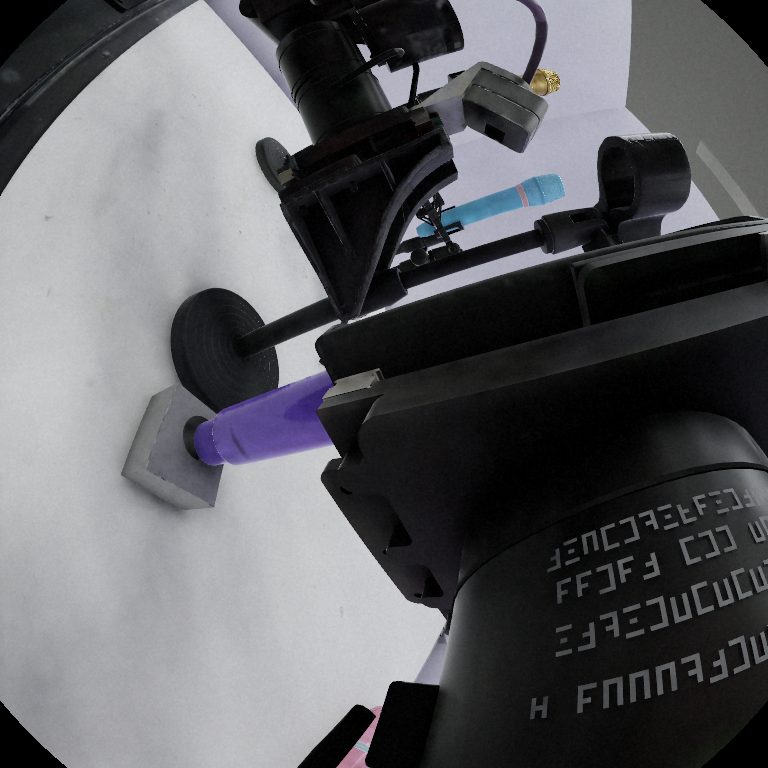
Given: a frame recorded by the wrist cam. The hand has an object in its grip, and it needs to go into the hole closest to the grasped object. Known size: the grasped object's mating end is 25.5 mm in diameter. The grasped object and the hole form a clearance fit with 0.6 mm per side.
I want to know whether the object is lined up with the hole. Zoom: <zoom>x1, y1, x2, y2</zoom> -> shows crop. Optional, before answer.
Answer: <zoom>160, 320, 370, 530</zoom>
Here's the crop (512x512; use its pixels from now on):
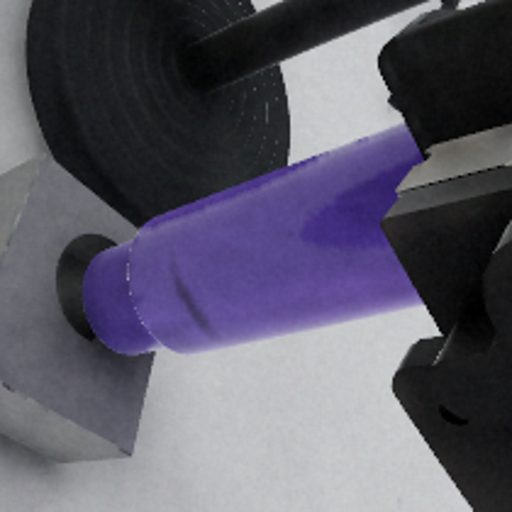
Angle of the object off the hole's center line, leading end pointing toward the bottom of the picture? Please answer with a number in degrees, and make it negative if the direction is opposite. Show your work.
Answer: Leading end at (121, 302)
50 mm back along its center line: (280, 255)
If it were straight, that would be at (279, 256)
The difference has a component of 1.2 px toward the top of the picture
At about 5.04 px/mm, that's 1.2 / 5.04 = 0.2 mm
Its rear end leans asin(0.2 / 50) = 0° that way
Answer: 0
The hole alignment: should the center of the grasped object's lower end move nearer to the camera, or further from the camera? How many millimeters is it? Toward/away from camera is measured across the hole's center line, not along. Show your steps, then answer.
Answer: Leading end at (121, 302), hole at (100, 289)
Gap along the axis ≈ 4.3 mm
Pushed straight in, it lands at (110, 305)
Its miss has a component of 4.6 px further from the camera
Scale that way ≈ 3.08 px/mm
Offset = 4.6 / 3.08 = 1.5 mm
Answer: nearer, 1.5 mm
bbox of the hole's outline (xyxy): [56, 233, 141, 345]
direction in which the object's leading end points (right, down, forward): [-0.91, 0.28, 0.30]
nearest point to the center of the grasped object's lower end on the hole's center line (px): (111, 285)
